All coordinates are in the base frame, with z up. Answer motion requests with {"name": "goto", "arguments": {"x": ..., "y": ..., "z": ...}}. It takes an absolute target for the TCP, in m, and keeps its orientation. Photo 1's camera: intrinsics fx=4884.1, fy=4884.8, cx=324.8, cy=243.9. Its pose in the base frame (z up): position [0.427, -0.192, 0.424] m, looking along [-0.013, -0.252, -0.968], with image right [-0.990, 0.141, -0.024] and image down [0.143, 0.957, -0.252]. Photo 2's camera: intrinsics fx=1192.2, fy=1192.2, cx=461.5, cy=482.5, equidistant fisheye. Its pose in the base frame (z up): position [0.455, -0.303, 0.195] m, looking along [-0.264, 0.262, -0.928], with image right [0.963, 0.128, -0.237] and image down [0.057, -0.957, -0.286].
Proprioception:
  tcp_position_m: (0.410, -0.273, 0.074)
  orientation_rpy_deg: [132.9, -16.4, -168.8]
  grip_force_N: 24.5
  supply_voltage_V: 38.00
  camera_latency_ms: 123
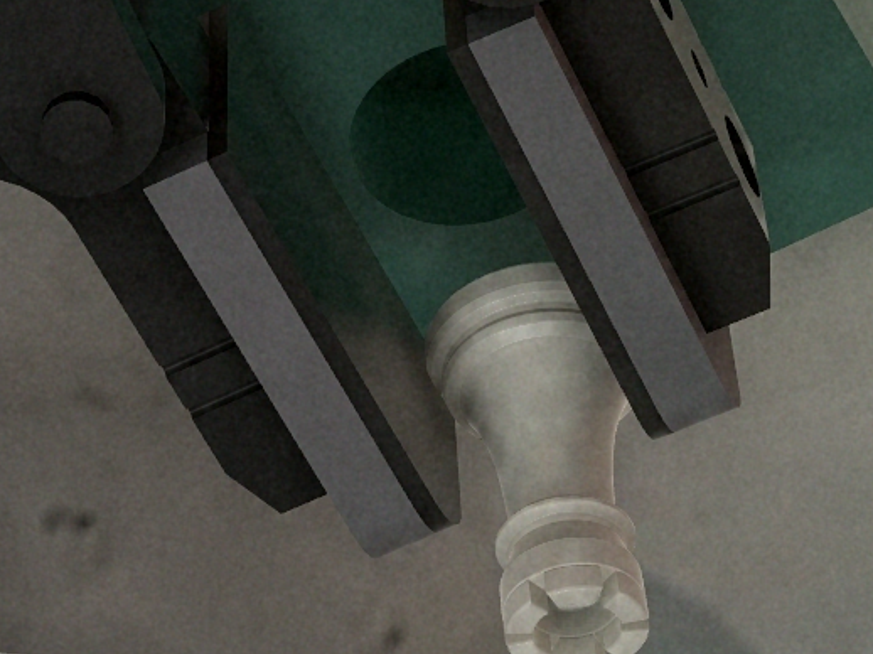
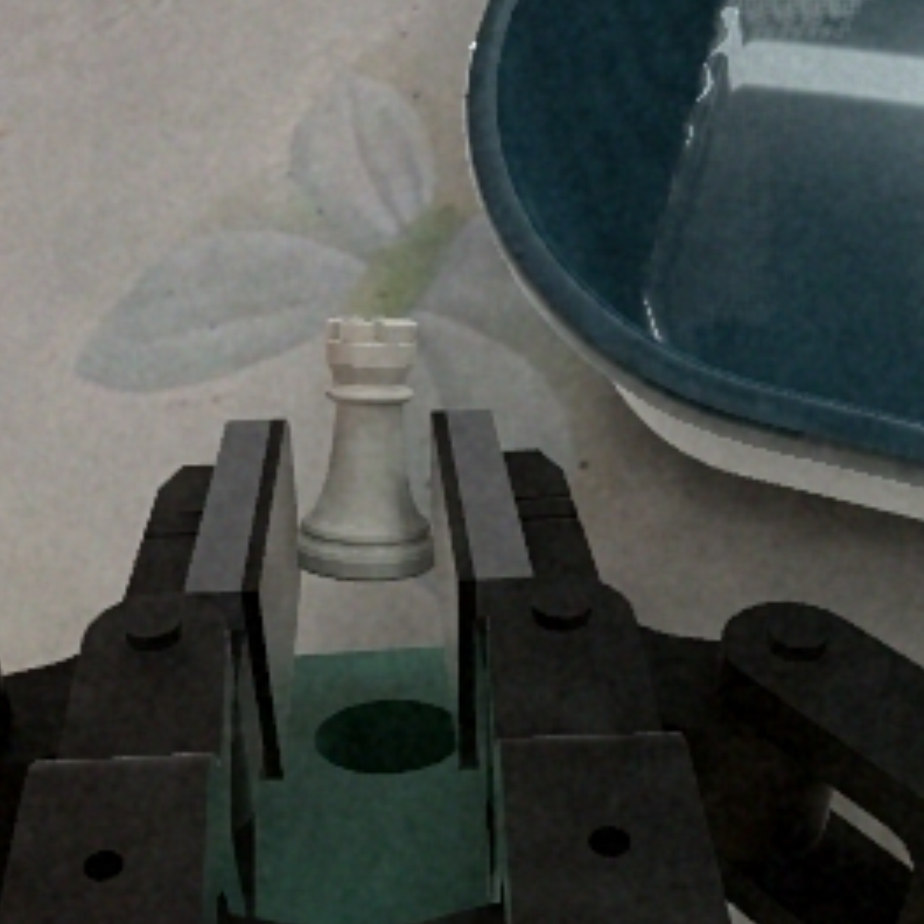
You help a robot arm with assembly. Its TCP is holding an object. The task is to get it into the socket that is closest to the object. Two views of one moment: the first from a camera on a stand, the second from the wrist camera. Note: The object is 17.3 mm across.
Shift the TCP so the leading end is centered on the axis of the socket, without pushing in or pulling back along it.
{"name": "goto", "arguments": {"x": 0.412, "y": -0.274, "z": 0.075}}

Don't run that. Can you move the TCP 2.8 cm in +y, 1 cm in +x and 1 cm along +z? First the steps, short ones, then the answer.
Now at (0.410, -0.273, 0.074)
Move by (0.010, 0.028, 0.010)
x: 0.410 + 0.010 = 0.420
y: -0.273 + 0.028 = -0.245
z: 0.074 + 0.010 = 0.084
So: {"name": "goto", "arguments": {"x": 0.420, "y": -0.245, "z": 0.084}}
